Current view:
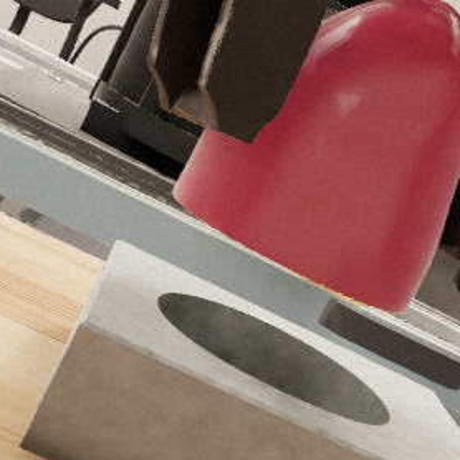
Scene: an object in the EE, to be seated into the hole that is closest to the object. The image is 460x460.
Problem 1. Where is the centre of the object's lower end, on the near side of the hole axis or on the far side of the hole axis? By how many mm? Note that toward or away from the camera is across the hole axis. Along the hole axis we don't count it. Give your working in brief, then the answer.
Lower end at (289, 250), hole at (275, 355)
Gap along the axis ≈ 16.8 mm
Pushed straight in, it lands at (242, 341)
Its miss has a component of 2.7 px to the near side
Scale that way ≈ 1.33 px/mm
Offset = 2.7 / 1.33 = 2.0 mm
=> 2.0 mm to the near side

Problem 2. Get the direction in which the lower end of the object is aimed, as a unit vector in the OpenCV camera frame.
[-0.46, 0.87, 0.17]

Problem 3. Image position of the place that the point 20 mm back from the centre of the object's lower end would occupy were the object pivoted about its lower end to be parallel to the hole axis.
(347, 139)

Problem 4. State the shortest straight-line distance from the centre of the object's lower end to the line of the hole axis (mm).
6.2
